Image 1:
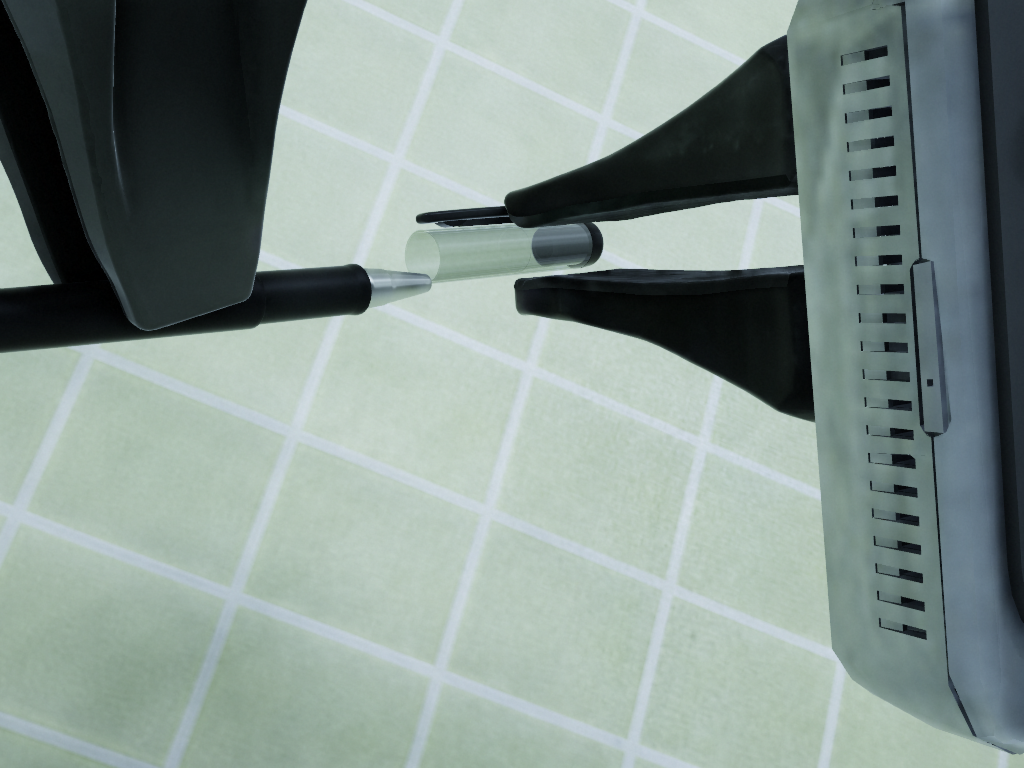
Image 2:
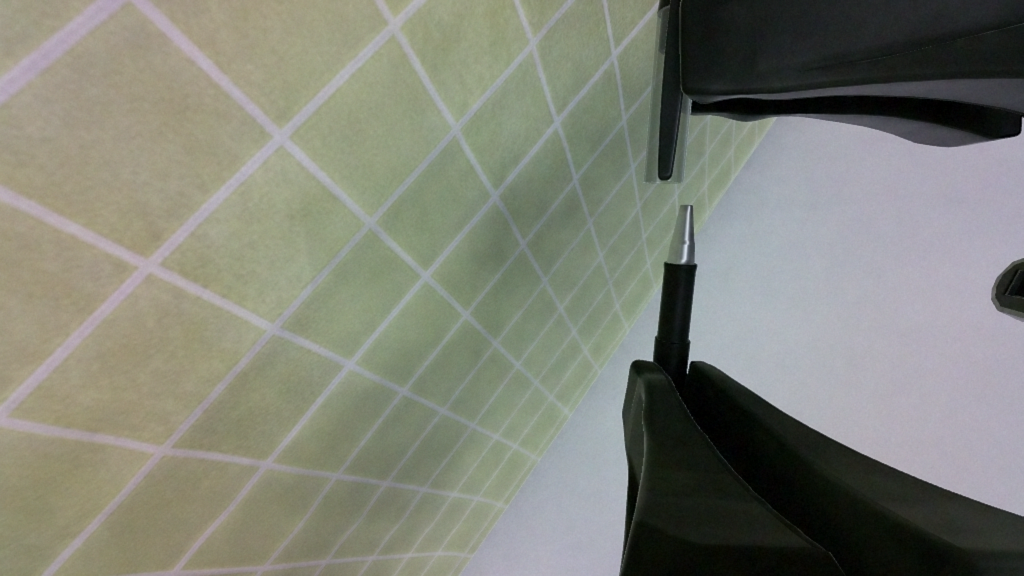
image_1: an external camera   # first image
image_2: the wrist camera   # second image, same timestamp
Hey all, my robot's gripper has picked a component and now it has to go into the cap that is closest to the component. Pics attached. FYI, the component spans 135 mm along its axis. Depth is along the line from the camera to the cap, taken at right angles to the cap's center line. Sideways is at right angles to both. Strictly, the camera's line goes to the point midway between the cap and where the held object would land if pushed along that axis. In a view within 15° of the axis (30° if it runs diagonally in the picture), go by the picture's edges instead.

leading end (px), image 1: [426, 283]
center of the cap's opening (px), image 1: [422, 257]
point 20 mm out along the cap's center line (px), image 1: [332, 264]
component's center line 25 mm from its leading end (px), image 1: [309, 293]
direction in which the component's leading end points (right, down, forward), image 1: [0.72, -0.11, 0.69]
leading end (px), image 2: [686, 204]
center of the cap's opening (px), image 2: [663, 182]
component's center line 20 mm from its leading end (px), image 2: [678, 279]
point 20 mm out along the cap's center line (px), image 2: [656, 260]
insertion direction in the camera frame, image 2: [0.02, -0.98, -0.19]
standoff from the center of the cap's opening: 5 mm
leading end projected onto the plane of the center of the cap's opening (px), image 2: [688, 184]
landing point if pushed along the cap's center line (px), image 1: [449, 280]
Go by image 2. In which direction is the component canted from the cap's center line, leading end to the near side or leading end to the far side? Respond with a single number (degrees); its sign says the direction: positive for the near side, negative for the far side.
-1
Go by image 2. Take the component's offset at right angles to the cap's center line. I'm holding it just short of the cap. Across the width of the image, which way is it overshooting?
To the right.
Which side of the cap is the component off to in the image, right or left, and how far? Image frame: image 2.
Right, 6 mm
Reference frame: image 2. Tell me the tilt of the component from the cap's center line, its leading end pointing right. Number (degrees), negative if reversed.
0
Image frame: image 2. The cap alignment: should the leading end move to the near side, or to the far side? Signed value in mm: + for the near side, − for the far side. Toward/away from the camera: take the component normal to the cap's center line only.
+5
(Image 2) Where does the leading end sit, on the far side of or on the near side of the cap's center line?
far side
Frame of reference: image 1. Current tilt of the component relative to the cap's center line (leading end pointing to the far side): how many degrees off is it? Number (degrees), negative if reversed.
0
